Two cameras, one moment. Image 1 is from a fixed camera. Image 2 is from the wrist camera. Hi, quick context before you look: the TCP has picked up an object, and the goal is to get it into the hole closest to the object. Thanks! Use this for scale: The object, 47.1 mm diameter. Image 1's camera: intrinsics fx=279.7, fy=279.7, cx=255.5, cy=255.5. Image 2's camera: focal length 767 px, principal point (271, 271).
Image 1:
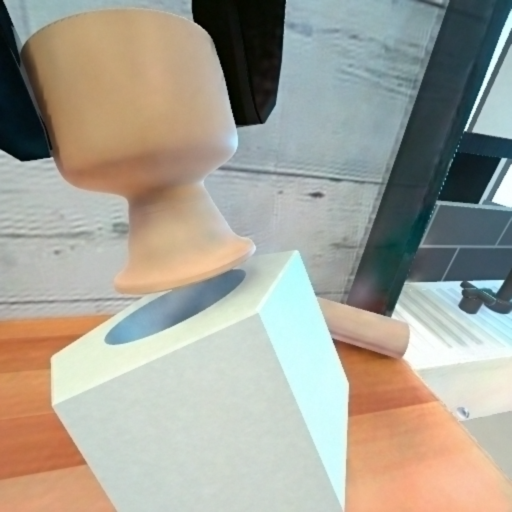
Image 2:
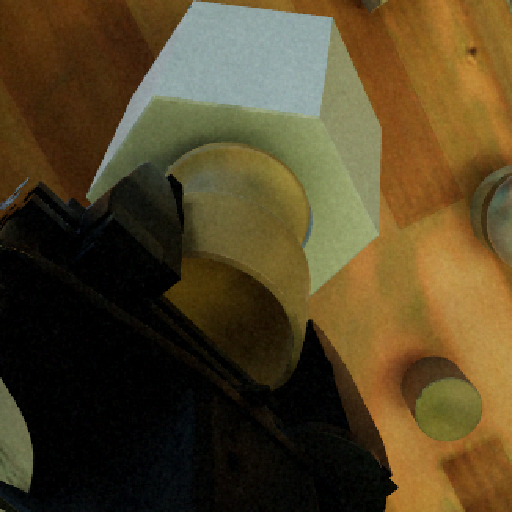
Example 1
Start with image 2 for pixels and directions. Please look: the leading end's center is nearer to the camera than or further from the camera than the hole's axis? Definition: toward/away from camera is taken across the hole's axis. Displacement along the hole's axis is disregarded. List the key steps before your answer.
Image 2: leading end at (233, 211), hole at (231, 217)
Image 1: leading end at (188, 265), hole at (179, 300)
Let g be the gap along the axis, d the offset away from image 2's camera, and s the offset to the right in image 2
s ≈ 0.3 mm
In image 2 it looks -1.7 mm out along the axis: 0.66 g + 0.75 d = -1.7
In image 1 it looks 8.5 mm out along the axis: 0.98 g + 0.16 d - 0.14 s = 8.5
Solving: g = 10.6 mm, d = -11.6 mm
Final answer: nearer

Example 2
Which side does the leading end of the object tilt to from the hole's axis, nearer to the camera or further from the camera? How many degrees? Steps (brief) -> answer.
If it were straight, the object would be seen about 41° from end-on
It's seen about 31° from end-on
Its back end leans 41 - 31 = 10° nearer to the camera, so its leading end points further from the camera
Final answer: 10° further

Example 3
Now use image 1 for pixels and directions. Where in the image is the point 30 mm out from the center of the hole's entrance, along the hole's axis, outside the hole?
(139, 217)

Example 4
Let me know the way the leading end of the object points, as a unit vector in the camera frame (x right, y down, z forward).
[0.22, 0.94, 0.25]

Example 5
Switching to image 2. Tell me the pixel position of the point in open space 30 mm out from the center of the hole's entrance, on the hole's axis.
(214, 287)

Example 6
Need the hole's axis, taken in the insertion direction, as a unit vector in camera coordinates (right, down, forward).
[0.12, -0.69, 0.71]

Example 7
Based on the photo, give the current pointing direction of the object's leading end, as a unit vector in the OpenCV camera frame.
[0.10, -0.56, 0.82]

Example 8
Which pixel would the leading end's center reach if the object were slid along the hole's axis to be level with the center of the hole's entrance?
(239, 188)

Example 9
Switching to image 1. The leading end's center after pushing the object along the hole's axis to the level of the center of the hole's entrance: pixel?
(202, 295)
